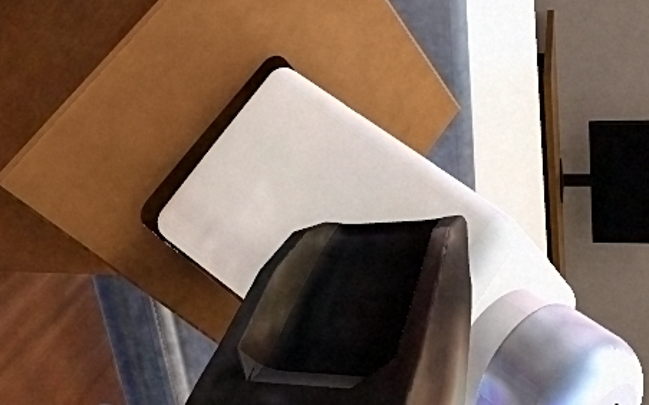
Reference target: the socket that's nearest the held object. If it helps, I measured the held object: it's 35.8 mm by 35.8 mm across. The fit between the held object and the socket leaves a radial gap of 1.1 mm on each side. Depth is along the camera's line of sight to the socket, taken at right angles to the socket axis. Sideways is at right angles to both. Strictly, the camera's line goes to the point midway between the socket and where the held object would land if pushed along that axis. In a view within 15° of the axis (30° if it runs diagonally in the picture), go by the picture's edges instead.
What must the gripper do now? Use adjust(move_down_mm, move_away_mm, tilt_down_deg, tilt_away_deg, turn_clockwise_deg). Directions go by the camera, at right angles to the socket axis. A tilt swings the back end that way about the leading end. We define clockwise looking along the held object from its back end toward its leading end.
adjust(0.8, 0.2, -3, -1, 4)
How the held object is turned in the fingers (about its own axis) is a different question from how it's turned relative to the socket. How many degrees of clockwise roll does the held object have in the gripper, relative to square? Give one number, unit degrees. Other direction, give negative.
-6
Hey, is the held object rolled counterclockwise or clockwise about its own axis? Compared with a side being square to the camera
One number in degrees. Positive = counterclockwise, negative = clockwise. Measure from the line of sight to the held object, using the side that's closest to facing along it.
-2
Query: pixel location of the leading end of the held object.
(269, 184)
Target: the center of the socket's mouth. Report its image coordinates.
(265, 186)
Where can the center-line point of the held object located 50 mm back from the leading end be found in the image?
(460, 323)
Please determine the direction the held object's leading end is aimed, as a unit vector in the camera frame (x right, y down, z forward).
[-0.63, -0.30, 0.72]
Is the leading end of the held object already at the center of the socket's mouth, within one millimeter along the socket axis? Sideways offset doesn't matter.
yes
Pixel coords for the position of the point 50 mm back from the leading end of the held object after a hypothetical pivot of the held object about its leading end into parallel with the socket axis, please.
(468, 305)
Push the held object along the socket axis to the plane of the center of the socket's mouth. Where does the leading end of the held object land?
(266, 182)
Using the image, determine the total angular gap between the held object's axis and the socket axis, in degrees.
3°
